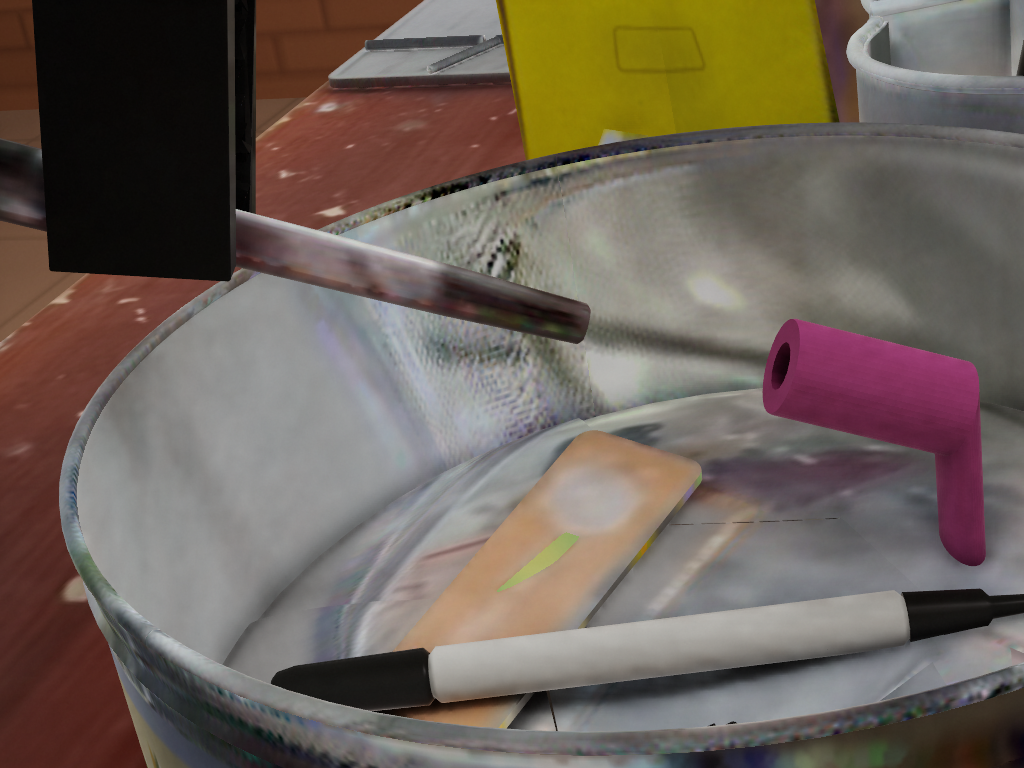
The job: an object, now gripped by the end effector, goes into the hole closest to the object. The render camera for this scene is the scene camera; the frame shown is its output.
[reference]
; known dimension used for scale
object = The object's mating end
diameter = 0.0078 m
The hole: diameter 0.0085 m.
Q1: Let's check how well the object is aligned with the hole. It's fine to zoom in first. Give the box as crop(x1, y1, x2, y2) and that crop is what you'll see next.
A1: crop(310, 170, 880, 740)
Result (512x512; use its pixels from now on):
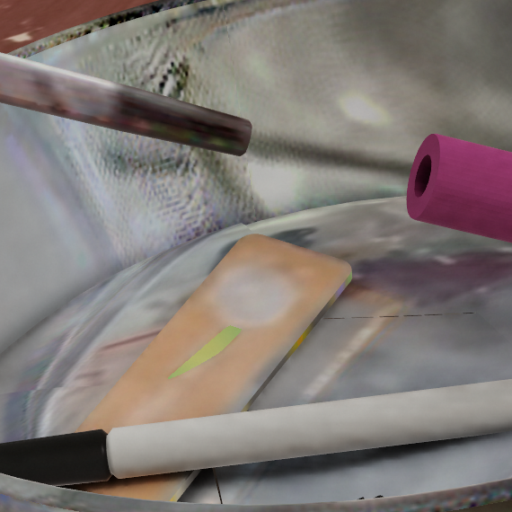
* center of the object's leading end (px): (247, 139)
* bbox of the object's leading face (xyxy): [242, 120, 253, 157]
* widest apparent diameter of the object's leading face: 37 px
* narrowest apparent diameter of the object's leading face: 5 px
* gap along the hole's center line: 34.4 mm
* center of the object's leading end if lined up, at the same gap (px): (251, 134)
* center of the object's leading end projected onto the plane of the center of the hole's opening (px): (418, 180)
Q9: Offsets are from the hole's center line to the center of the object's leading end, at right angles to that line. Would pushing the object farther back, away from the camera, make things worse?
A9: Yes
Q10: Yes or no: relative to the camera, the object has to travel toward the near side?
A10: Yes
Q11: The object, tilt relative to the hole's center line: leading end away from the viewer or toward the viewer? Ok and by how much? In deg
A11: toward, 3°
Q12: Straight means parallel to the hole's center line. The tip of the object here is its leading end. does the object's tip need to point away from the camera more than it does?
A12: yes
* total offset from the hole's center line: 2.5 mm
